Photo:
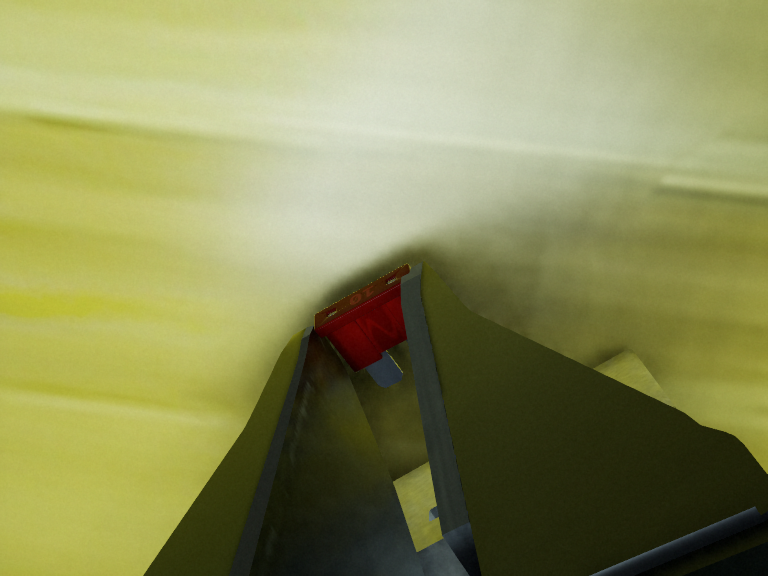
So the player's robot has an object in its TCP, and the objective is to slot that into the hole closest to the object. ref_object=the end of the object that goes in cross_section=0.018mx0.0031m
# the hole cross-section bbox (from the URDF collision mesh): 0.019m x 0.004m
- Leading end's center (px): (415, 372)
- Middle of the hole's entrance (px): (472, 492)
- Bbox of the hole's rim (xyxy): [428, 462, 518, 522]
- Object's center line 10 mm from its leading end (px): (388, 334)
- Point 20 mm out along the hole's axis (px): (412, 406)
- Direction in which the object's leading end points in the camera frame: [0.51, 0.72, 0.47]
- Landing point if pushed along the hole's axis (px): (483, 469)
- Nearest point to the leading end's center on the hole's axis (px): (402, 392)

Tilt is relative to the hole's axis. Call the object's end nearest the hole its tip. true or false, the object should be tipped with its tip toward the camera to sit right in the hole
true

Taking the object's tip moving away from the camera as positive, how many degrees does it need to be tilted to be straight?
-18.0°

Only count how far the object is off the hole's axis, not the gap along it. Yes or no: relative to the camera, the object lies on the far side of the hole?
Yes

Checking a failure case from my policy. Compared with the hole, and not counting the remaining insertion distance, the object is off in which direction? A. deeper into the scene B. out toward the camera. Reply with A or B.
A

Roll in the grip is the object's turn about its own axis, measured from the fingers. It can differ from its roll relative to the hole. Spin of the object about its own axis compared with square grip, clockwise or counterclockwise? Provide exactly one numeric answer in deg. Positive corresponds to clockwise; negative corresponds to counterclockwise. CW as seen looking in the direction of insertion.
0.4
